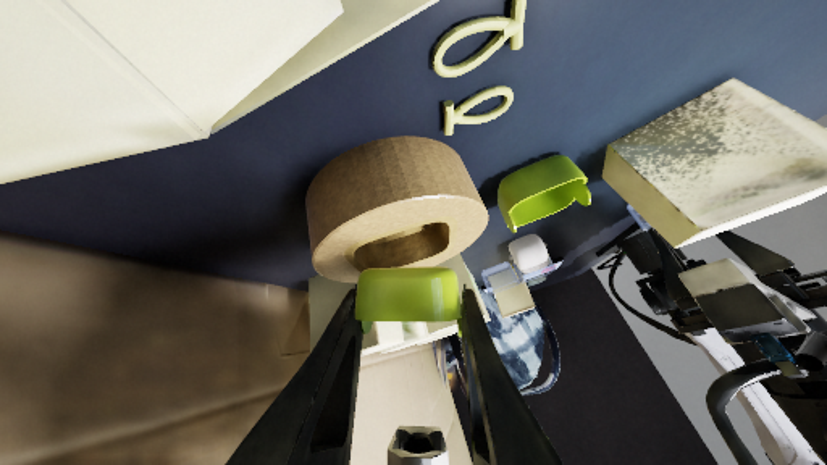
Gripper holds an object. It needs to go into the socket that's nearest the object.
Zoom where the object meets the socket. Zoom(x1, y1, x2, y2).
zoom(280, 180, 470, 370)
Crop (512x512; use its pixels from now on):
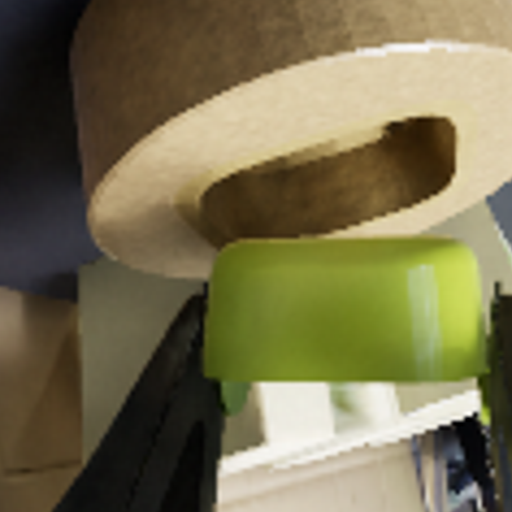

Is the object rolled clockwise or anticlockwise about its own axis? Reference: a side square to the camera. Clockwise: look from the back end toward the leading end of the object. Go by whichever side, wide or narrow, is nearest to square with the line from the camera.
anticlockwise

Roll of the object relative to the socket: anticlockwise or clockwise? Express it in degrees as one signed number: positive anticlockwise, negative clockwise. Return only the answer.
8.4

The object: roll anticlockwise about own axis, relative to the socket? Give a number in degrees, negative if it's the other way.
8.4

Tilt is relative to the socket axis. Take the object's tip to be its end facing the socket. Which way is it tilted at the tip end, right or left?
right

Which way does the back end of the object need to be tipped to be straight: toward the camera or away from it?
The back end needs to be tipped toward the camera.

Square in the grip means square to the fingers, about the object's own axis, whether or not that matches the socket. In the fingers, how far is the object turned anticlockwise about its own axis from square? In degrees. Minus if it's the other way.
7.2
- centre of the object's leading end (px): (351, 237)
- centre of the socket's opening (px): (338, 191)
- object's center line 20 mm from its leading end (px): (353, 352)
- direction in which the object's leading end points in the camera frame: [-0.02, -0.98, 0.17]
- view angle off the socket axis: 67.8 deg
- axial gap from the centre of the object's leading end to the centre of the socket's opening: 10.5 mm
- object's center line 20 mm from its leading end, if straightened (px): (384, 347)
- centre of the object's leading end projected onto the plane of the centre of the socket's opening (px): (335, 186)
